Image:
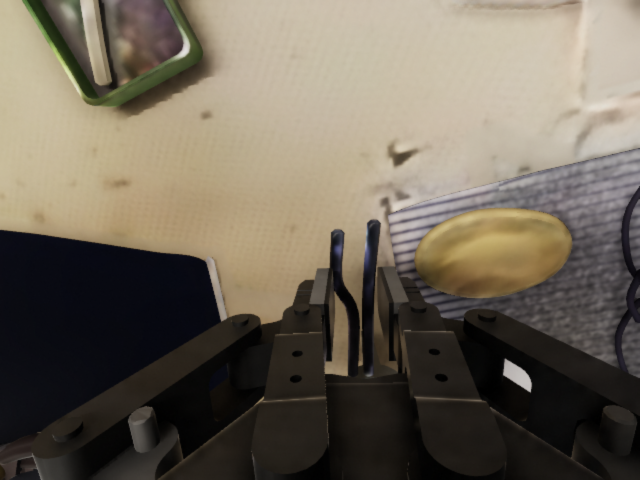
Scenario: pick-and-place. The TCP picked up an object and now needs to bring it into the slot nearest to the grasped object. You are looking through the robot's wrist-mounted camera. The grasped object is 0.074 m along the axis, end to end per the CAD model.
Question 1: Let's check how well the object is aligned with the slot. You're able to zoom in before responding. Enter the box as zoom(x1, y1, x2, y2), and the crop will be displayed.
zoom(300, 290, 410, 400)
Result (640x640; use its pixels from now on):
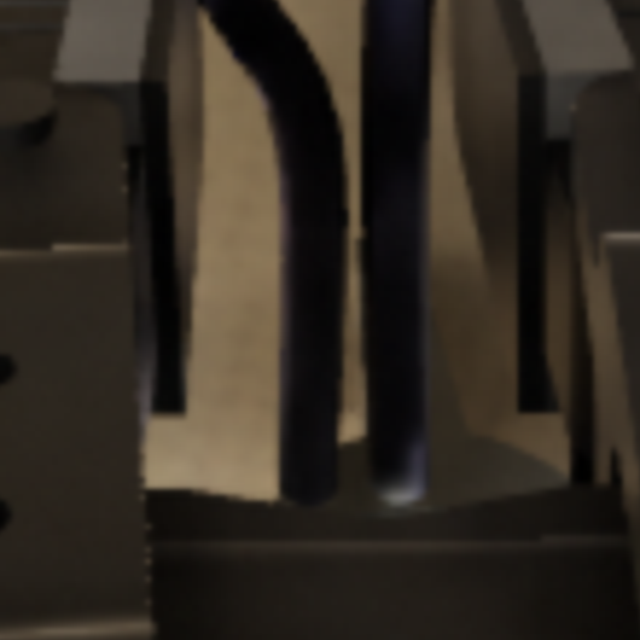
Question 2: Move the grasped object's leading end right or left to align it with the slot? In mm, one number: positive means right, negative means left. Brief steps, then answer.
Leading end at [353, 501], slot at [436, 534]
Gap along the axis ≈ 1.6 mm
Pushed straight in, it lands at [353, 518]
Its miss has a component of 82.7 px left
Scale that way ≈ 12.77 px/mm
Offset = 82.7 / 12.77 = 6.5 mm
So: 6.5
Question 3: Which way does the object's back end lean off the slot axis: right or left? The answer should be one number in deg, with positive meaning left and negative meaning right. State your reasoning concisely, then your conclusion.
Leading end at [353, 501]
30 mm back along its center line: [360, 162]
If it were straight, that would be at [349, 164]
The difference has a component of 11.6 px right
At about 13.37 px/mm, that's 11.6 / 13.37 = 0.9 mm
Its back end leans asin(0.9 / 30) = 2° that way, so its leading end points left
So: -2
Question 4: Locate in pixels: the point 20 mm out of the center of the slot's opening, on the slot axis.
[436, 312]
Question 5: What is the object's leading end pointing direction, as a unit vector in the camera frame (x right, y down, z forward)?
[0.01, 0.96, 0.29]
